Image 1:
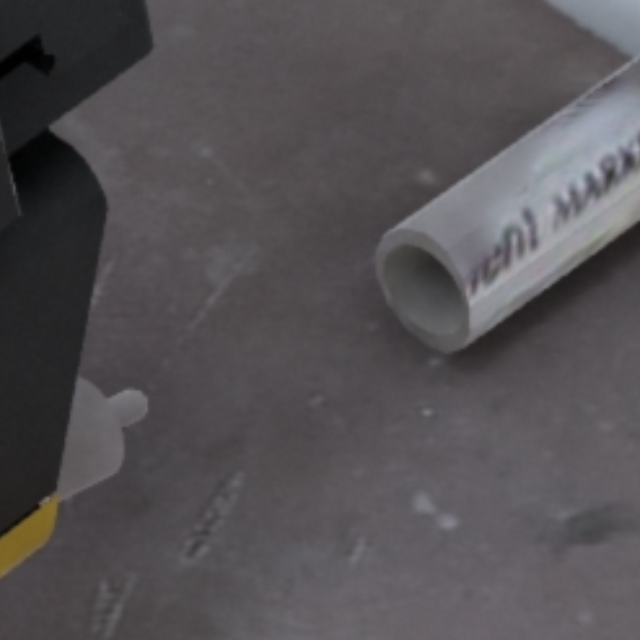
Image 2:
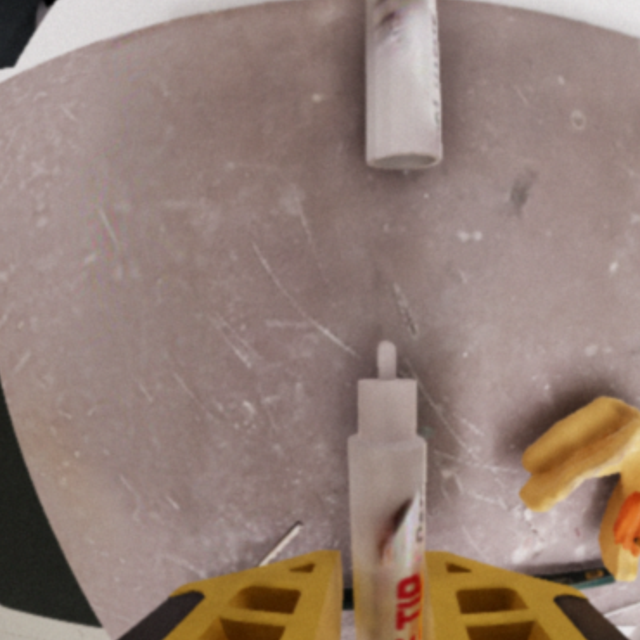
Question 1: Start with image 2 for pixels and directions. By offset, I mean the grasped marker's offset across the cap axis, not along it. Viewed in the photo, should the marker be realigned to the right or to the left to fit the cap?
Right
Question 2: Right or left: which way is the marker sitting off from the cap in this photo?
left
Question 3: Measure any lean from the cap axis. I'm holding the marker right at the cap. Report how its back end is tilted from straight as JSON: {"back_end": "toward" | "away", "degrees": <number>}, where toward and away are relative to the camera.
{"back_end": "toward", "degrees": 13}
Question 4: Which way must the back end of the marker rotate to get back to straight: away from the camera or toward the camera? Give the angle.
Away from the camera, 13°
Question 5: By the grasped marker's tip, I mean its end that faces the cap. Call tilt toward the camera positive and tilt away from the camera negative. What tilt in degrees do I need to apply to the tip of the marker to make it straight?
+13°
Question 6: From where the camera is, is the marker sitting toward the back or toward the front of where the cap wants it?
front
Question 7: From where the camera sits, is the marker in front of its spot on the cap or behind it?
in front
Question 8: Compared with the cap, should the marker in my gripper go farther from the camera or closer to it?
It should go farther from the camera.
